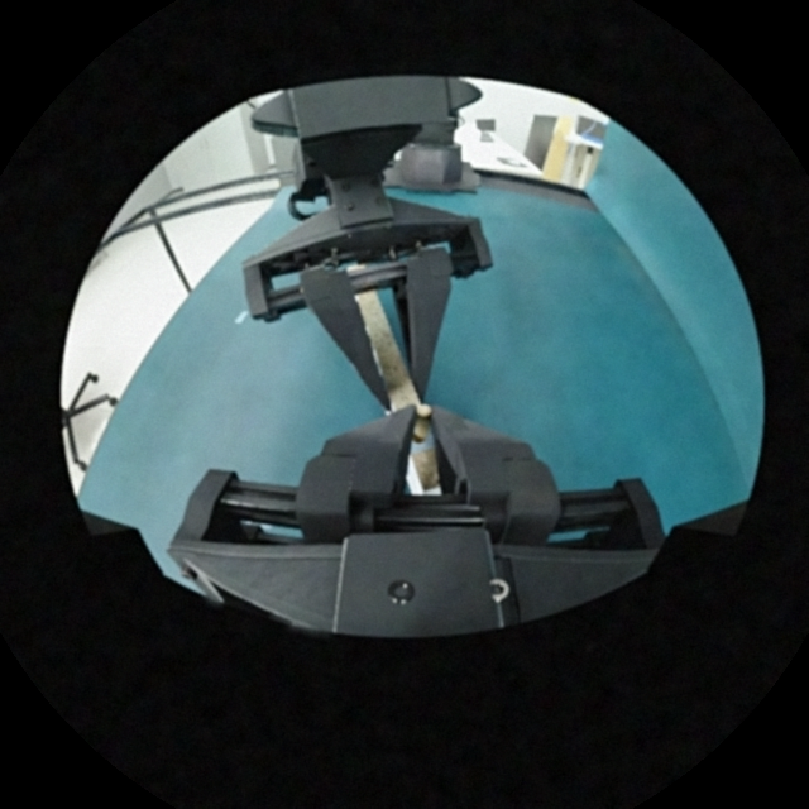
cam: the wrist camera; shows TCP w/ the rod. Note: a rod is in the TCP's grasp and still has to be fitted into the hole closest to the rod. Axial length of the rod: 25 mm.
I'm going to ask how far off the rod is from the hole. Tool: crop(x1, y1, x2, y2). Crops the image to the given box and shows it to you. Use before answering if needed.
crop(320, 340, 450, 470)
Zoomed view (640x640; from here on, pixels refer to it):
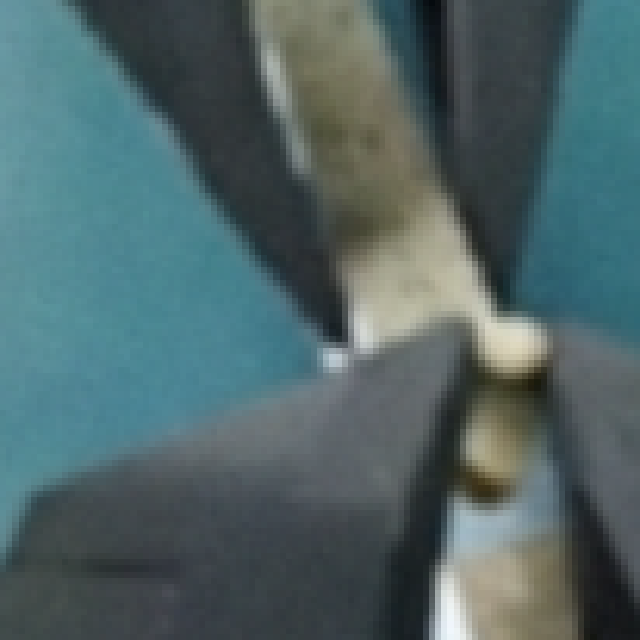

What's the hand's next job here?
Move the rod 0.2 cm left and 0.1 cm toward the camera. Then push it straight in.

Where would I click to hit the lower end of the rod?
[503, 455]

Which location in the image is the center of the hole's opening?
[486, 482]

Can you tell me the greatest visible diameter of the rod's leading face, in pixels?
68 px

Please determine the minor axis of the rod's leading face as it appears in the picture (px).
59 px

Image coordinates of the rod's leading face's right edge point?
[537, 458]

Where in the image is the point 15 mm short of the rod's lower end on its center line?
[509, 392]

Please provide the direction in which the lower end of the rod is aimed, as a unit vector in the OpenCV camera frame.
[0.00, 0.53, 0.85]

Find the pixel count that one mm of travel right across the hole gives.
8.3

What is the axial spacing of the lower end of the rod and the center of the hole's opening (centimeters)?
0.6 cm

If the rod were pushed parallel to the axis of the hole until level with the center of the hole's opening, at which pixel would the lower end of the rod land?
[501, 477]

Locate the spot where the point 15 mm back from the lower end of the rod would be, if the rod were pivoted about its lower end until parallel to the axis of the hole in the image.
[508, 391]
